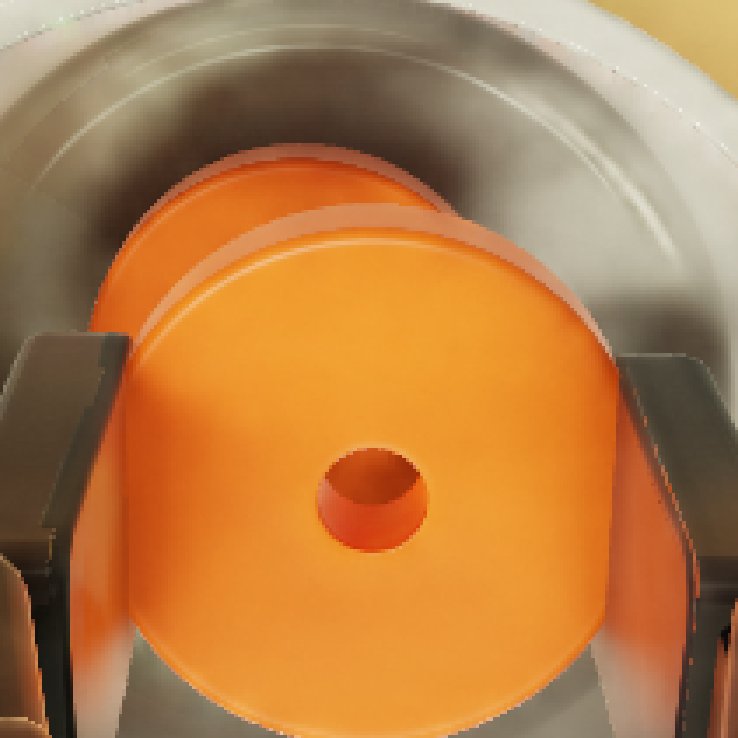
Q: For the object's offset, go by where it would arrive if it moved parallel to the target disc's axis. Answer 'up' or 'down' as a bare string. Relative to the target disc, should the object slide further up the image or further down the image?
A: down
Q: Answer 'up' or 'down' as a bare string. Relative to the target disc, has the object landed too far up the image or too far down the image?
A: up
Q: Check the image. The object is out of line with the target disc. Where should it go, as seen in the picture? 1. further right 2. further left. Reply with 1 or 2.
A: 2
